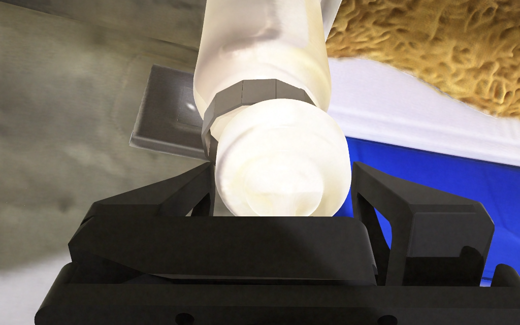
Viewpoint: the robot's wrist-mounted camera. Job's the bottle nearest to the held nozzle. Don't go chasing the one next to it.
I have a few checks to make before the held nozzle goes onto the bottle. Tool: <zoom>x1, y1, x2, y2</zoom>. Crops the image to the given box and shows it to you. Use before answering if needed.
<zoom>160, 30, 420, 290</zoom>
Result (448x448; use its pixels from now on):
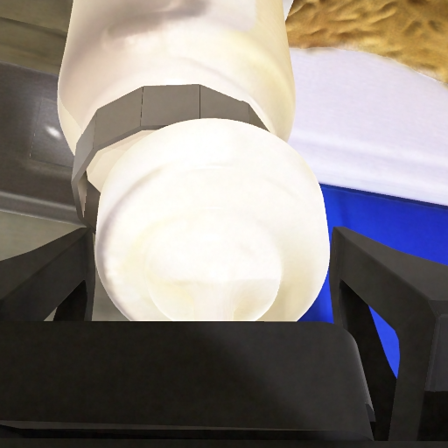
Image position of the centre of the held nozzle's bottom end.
(211, 218)
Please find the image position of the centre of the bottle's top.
(174, 200)
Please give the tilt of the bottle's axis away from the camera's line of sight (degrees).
47.9 deg
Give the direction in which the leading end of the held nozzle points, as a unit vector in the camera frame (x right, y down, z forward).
[0.03, -0.63, 0.77]
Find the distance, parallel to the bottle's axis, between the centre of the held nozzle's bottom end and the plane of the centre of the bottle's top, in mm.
5.5 mm
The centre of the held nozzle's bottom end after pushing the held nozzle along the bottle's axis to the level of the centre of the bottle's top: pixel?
(211, 201)
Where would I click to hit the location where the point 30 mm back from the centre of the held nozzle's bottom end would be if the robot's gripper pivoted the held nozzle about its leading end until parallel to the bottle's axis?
(213, 324)
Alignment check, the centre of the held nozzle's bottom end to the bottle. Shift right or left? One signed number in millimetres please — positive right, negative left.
-8.8
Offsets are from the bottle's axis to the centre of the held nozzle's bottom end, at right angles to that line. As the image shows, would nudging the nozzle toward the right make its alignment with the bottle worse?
Yes
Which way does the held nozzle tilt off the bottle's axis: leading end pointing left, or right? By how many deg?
Right, 0.2 deg
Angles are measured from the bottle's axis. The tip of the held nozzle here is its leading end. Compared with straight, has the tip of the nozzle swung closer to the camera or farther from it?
farther
